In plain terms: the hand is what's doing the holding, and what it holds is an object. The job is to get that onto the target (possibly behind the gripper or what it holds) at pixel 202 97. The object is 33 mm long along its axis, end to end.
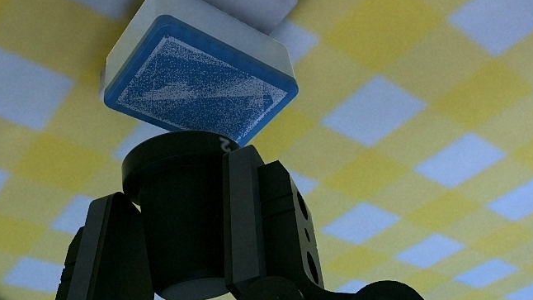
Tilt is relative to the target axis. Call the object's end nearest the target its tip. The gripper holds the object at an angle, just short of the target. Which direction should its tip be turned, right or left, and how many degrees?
Right, 2.8 degrees
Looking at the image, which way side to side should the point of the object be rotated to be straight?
Right
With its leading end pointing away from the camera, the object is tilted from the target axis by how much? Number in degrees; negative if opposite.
-9.7
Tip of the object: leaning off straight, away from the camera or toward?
Toward
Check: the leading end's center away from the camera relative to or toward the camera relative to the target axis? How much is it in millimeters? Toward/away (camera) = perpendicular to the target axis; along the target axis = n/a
Away, 8.7 mm
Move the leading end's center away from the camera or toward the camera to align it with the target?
Toward
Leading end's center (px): (183, 161)
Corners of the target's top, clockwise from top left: (160, 18), (304, 90), (234, 157), (98, 106)
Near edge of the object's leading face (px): (180, 128)
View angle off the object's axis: 60.5°
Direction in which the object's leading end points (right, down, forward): [-0.15, -0.85, 0.50]
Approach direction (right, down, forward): [-0.11, -0.76, 0.64]
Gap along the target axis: 13.6 mm
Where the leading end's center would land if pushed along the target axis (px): (181, 122)
